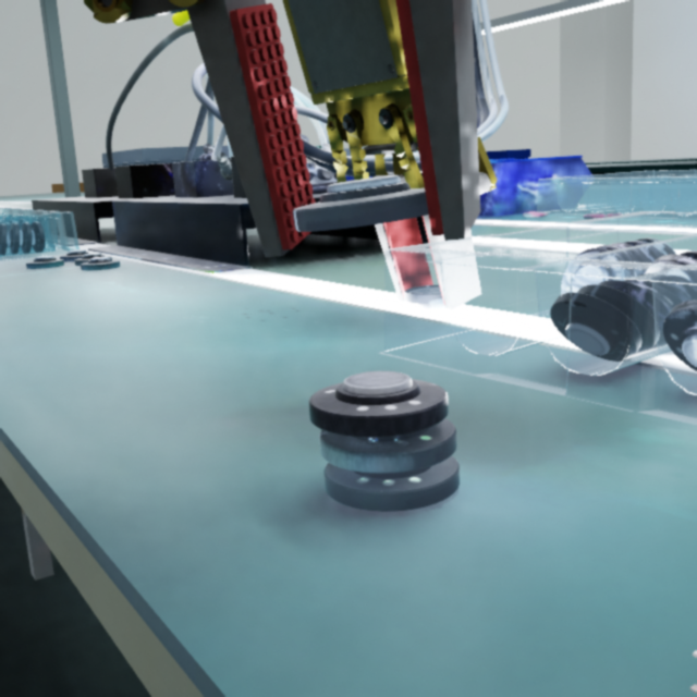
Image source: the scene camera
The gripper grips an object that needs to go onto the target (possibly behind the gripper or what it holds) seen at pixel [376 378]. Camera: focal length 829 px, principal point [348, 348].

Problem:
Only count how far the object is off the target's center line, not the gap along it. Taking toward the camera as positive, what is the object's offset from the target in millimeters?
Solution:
2.5 mm
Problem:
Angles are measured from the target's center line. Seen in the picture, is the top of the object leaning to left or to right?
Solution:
left
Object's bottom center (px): [368, 220]
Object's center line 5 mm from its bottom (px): [365, 199]
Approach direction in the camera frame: [0.06, 0.97, 0.22]
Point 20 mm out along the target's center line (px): [373, 302]
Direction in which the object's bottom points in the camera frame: [0.14, 0.97, 0.21]
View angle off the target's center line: 75°
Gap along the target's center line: 40.9 mm
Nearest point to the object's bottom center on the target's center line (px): [368, 219]
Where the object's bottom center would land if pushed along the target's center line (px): [376, 381]
